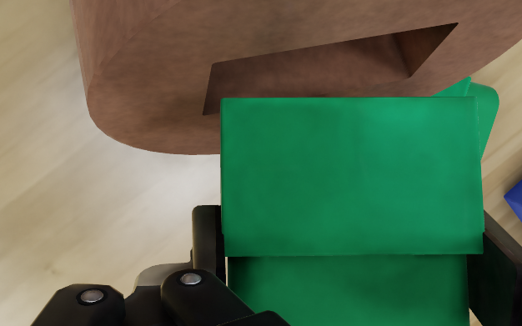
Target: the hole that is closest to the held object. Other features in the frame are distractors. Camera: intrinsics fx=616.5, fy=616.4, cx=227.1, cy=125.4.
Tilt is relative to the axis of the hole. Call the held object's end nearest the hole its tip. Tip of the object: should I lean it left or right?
Left.

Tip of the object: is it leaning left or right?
Right.

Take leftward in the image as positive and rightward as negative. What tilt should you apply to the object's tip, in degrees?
15°

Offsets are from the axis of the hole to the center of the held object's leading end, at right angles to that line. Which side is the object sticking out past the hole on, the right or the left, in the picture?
right

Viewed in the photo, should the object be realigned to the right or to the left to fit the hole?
Left

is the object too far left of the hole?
no

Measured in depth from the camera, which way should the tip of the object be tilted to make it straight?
Away from the camera
